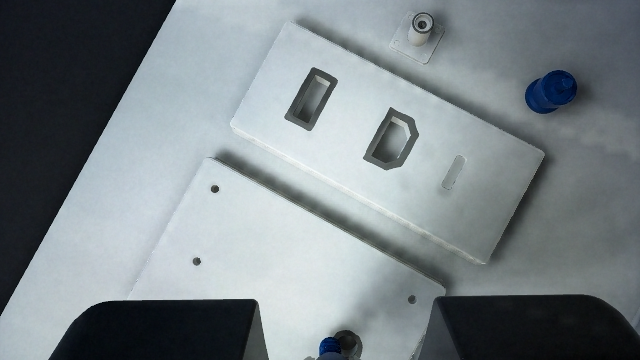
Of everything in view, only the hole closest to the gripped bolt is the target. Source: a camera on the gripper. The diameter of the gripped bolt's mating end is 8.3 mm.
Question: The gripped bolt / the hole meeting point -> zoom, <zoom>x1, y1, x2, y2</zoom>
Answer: <zoom>300, 260, 400, 360</zoom>
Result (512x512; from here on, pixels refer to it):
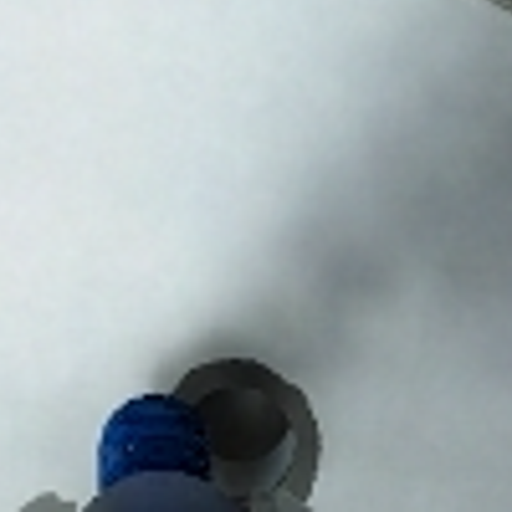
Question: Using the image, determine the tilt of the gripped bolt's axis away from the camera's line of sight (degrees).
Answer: 22°
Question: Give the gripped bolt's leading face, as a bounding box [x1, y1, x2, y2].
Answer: [99, 390, 210, 500]
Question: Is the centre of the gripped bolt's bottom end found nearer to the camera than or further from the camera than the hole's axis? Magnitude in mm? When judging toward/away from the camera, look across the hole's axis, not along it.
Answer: nearer, 0.6 mm
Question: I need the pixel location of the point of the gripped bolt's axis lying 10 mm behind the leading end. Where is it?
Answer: [157, 500]
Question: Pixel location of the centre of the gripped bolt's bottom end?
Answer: [154, 445]
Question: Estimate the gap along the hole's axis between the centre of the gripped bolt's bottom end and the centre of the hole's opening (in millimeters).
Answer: 4.2 mm
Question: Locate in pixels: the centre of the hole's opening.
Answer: [237, 444]
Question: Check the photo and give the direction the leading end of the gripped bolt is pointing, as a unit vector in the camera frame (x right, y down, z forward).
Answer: [0.00, -0.03, 1.00]
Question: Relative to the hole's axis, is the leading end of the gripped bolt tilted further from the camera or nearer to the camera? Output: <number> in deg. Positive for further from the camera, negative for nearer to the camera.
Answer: -4
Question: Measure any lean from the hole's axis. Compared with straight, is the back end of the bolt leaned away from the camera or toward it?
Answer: Away from the camera
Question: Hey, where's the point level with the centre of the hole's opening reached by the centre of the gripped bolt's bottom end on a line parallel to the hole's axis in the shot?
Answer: [157, 428]
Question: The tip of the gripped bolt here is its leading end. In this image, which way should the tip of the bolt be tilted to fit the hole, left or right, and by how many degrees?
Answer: Right, 4 degrees
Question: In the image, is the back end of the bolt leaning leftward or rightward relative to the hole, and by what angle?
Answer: Rightward, 4°
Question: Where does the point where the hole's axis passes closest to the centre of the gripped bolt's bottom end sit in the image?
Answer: [236, 462]
